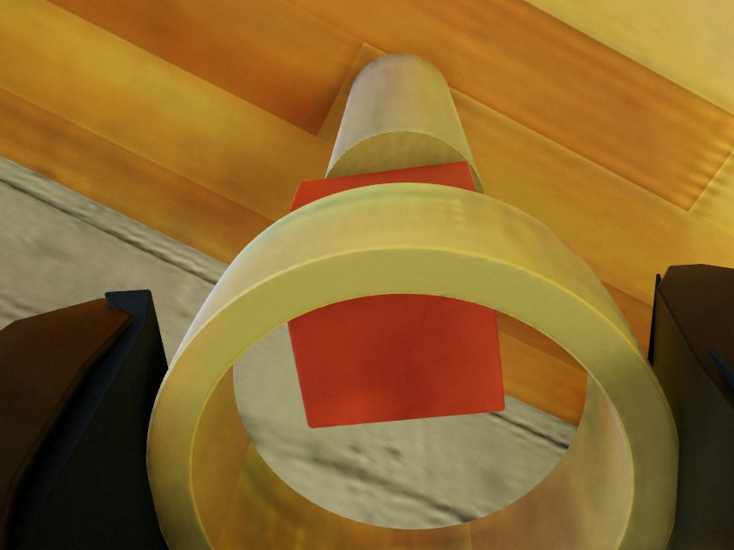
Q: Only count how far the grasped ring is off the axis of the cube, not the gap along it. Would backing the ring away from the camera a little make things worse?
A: No

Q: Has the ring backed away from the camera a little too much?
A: No

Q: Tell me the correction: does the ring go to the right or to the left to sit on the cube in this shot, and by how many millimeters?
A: To the left, 1.5 millimeters

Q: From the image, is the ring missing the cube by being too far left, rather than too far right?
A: No
